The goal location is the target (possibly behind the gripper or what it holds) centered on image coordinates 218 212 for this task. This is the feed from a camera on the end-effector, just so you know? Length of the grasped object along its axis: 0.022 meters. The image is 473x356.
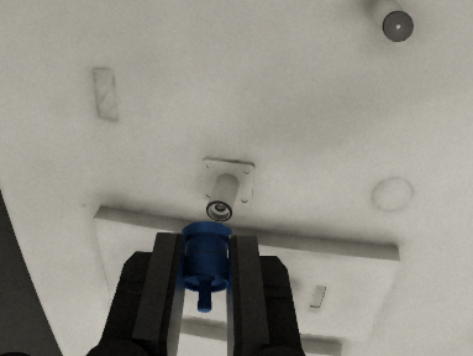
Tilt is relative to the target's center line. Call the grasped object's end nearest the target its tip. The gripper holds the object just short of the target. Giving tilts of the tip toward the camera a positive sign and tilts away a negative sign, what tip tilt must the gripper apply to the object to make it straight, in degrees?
-16.4°

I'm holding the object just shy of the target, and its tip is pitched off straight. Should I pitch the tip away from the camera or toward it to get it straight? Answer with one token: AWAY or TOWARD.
AWAY

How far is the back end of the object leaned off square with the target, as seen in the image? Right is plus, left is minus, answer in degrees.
13.2°

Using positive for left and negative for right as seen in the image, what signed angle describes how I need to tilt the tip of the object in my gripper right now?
-13.2°

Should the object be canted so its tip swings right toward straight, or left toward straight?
Right

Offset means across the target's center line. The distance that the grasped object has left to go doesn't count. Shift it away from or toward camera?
Away

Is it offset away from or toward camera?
Toward

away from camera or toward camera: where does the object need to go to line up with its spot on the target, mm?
away from camera, 7.3 mm
